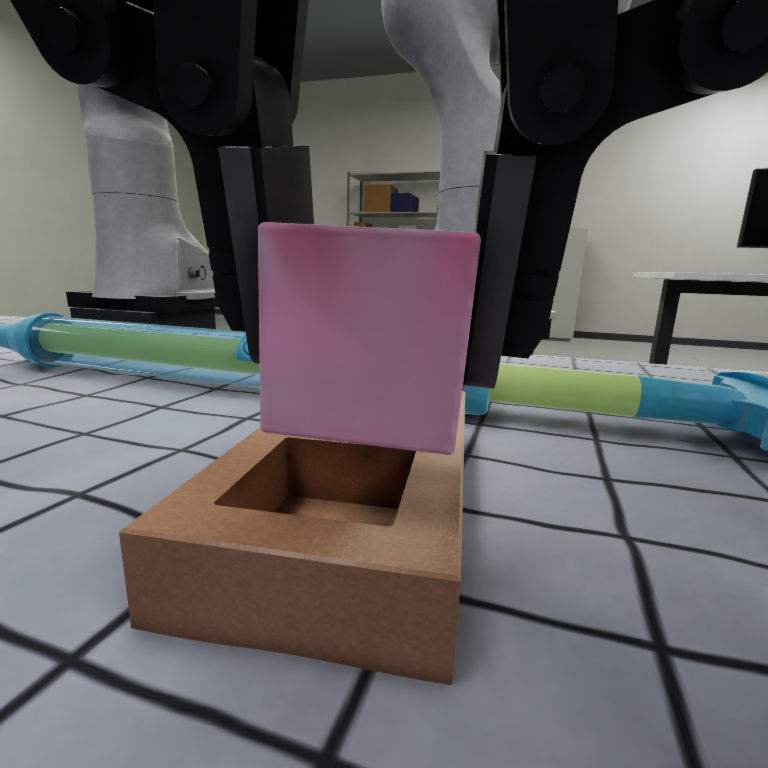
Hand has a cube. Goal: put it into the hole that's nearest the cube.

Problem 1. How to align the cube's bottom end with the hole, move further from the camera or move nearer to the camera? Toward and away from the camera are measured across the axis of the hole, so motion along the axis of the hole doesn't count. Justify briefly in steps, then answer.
Bottom at (373, 410), hole at (329, 473)
Gap along the axis ≈ 17.1 mm
Pushed straight in, it lands at (371, 487)
Its miss has a component of 14.7 px nearer to the camera
Scale that way ≈ 2.08 px/mm
Offset = 14.7 / 2.08 = 7.1 mm
Answer: Further
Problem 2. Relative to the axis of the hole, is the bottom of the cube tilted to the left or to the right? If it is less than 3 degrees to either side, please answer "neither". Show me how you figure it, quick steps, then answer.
Bottom at (373, 410)
30 mm back along its center line: (382, 257)
If it were straight, that would be at (377, 257)
The difference has a component of 3.8 px to the right
At about 5.39 px/mm, that's 3.8 / 5.39 = 0.7 mm
Its back end leans asin(0.7 / 30) = 1° that way, so its bottom points to the left
Answer: neither
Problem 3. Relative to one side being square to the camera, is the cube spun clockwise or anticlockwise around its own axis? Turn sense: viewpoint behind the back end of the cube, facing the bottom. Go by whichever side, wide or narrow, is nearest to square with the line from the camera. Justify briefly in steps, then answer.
Across its bottom, its midline runs from (295, 402) to (456, 420)
Square to the camera, that would run from (291, 406) to (455, 415)
So it's rolled about 10° clockwise
Answer: Clockwise
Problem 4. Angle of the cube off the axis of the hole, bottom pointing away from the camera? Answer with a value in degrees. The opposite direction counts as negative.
+2
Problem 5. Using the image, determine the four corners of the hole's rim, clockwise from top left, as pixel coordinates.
(211, 504), (286, 436), (416, 449), (393, 527)
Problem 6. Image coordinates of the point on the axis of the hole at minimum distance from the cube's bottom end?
(329, 400)
